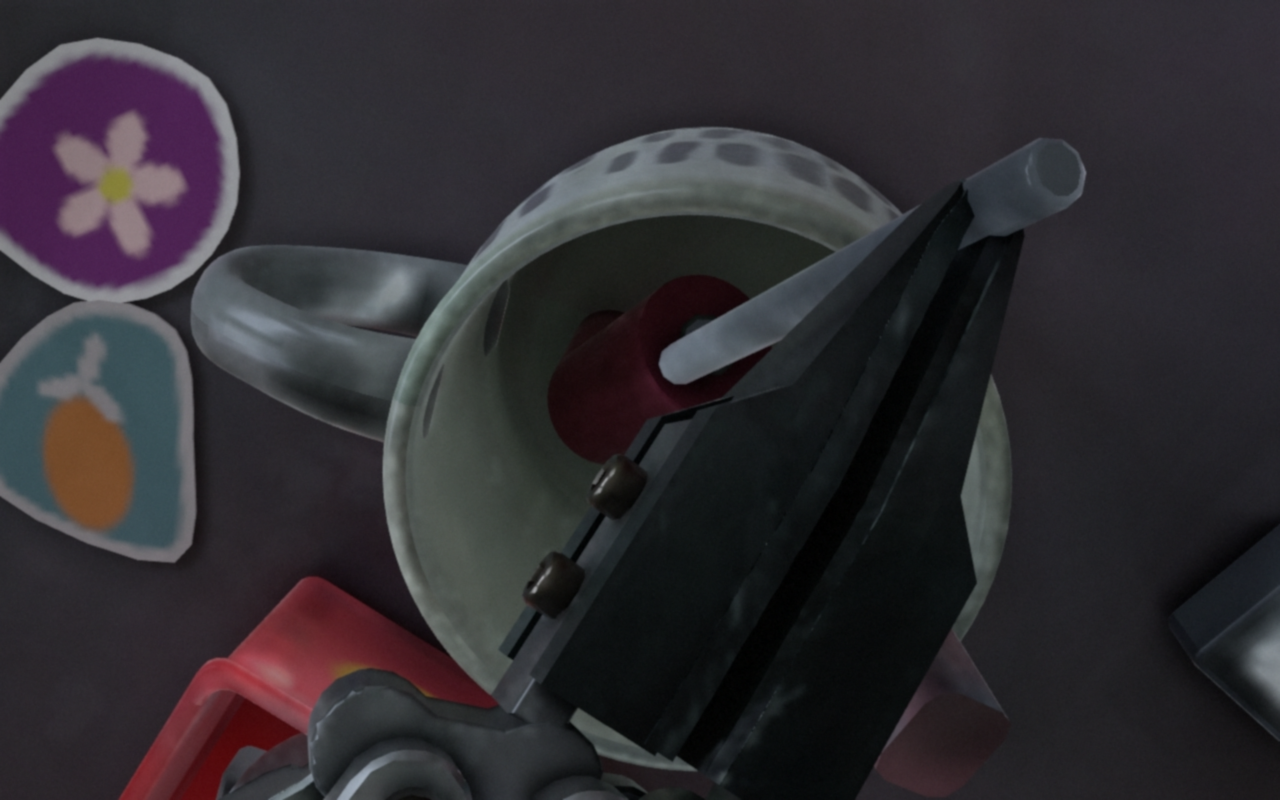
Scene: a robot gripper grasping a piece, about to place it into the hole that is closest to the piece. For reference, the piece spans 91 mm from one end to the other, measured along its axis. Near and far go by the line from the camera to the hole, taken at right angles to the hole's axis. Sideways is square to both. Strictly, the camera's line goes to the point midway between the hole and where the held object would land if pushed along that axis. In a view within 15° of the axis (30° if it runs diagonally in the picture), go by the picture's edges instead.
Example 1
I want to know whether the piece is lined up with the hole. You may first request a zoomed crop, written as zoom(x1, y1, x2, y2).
zoom(580, 240, 840, 500)
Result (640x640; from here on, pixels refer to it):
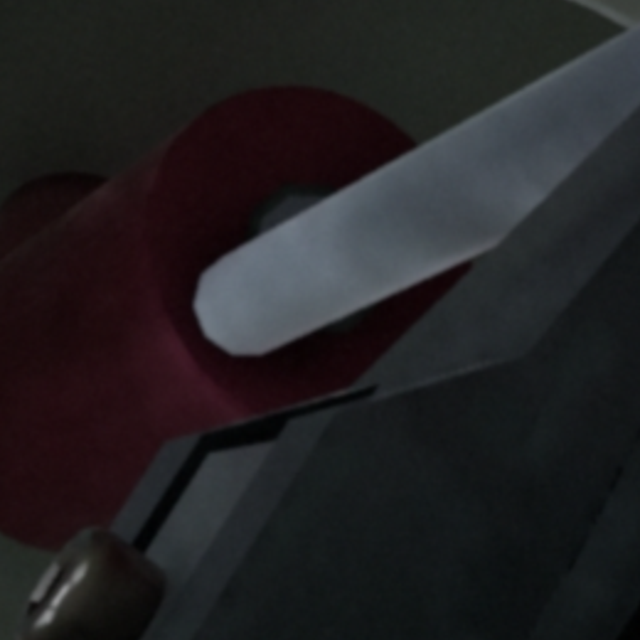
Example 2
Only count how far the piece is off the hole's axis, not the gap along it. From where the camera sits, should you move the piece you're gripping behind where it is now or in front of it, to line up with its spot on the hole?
Behind
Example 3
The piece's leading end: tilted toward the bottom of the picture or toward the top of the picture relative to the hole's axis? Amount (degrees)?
Up, 1°
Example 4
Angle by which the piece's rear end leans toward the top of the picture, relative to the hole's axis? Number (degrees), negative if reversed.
-1
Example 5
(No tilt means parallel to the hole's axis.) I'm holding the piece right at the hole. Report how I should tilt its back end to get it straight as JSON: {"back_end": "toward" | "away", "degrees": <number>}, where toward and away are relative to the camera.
{"back_end": "away", "degrees": 5}
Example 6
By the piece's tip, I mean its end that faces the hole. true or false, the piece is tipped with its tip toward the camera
false
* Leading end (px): (238,307)
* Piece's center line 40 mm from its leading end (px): (524,161)
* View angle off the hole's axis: 31°
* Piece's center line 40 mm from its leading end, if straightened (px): (568,116)
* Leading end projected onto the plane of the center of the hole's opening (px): (230,312)
